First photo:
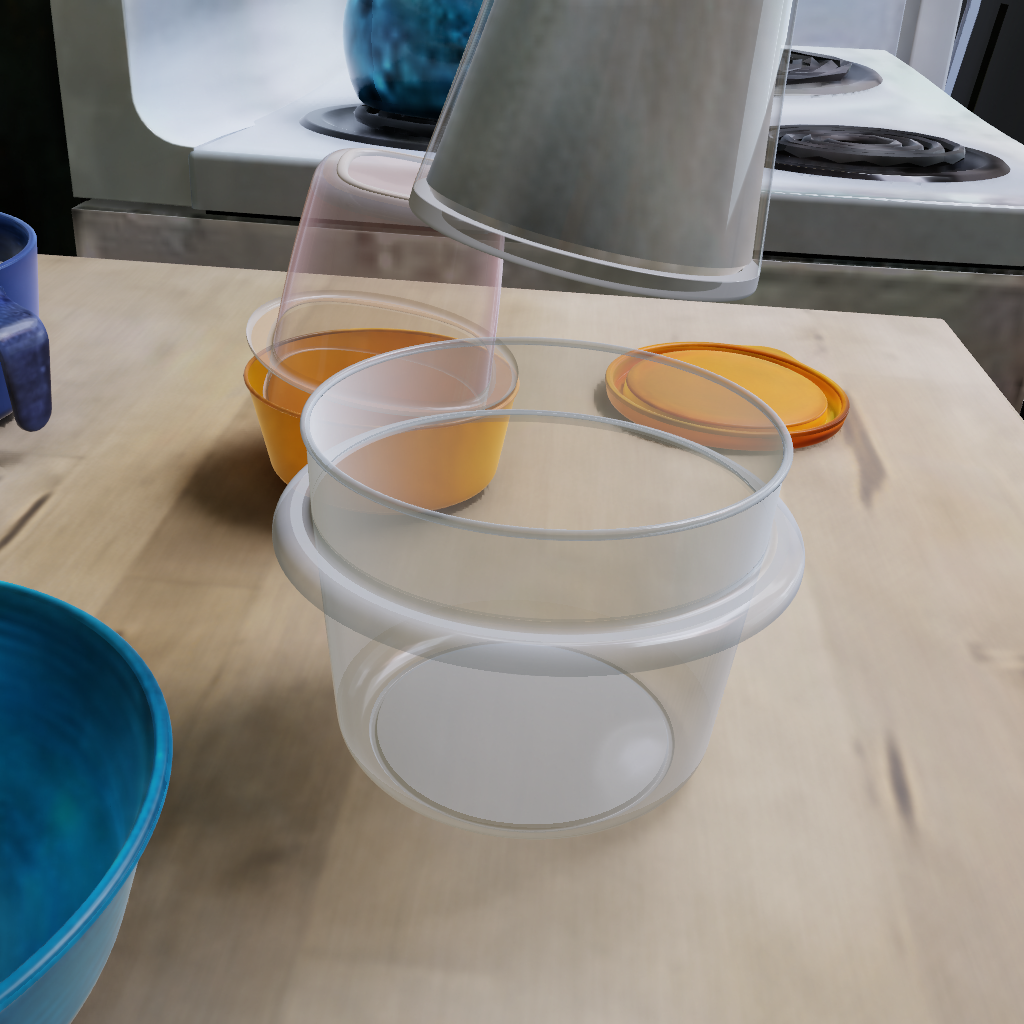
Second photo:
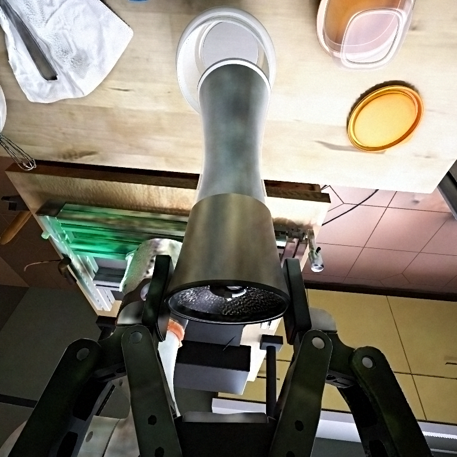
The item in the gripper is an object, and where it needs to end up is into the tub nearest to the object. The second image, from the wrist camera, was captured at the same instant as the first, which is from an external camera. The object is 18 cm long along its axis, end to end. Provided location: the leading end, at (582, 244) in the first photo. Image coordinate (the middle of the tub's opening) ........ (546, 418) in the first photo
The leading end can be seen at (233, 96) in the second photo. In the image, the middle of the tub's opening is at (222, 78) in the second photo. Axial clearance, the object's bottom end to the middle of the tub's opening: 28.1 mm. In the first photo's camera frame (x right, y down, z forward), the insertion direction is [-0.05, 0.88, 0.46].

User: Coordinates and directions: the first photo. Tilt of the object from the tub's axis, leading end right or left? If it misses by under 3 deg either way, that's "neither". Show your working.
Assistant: Leading end at (582, 244)
30 mm back along its center line: (627, 67)
If it were straight, that would be at (597, 63)
The difference has a component of 30.7 px right
At about 6.09 px/mm, that's 30.7 / 6.09 = 5.0 mm
Its tail end leans asin(5.0 / 30) = 10° that way, so its leading end points left
=> Left
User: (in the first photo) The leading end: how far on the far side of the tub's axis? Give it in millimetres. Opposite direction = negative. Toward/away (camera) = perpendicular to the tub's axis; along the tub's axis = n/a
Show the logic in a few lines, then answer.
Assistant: The first photo: leading end at (582, 244), tub at (546, 418)
The second photo: leading end at (233, 96), tub at (222, 78)
Let g be the gap along the axis, d the offset away from the first photo's camera, and s the offset to the right in the first photo
s ≈ 4.0 mm
In the first photo it looks 30.7 mm out along the axis: 0.92 g + 0.39 d = 30.7
In the second photo it looks 13.1 mm across the axis (right is positive): 0.96 d + 0.29 s = 13.1
Solving: g = 28.1 mm, d = 12.4 mm
=> +12.4
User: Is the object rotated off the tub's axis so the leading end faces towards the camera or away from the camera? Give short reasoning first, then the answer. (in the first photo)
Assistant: If it were straight, the object would be seen about 75° from end-on
It's seen about 80° from end-on
Its tail end leans 80 - 75 = 5° away from the camera, so its leading end points towards the camera
=> Towards
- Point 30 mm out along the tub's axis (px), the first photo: (558, 251)
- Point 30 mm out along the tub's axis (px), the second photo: (218, 91)
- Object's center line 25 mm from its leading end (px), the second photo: (233, 114)
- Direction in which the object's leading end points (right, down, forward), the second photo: [0.03, -0.84, 0.55]
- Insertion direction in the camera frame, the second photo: [0.10, -0.73, 0.68]
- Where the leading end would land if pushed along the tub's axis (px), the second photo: (236, 83)
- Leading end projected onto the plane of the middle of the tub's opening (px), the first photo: (570, 394)
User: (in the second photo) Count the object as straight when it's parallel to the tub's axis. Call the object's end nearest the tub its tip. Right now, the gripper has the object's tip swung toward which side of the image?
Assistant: Left
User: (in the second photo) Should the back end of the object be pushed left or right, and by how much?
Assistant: Left, 6°
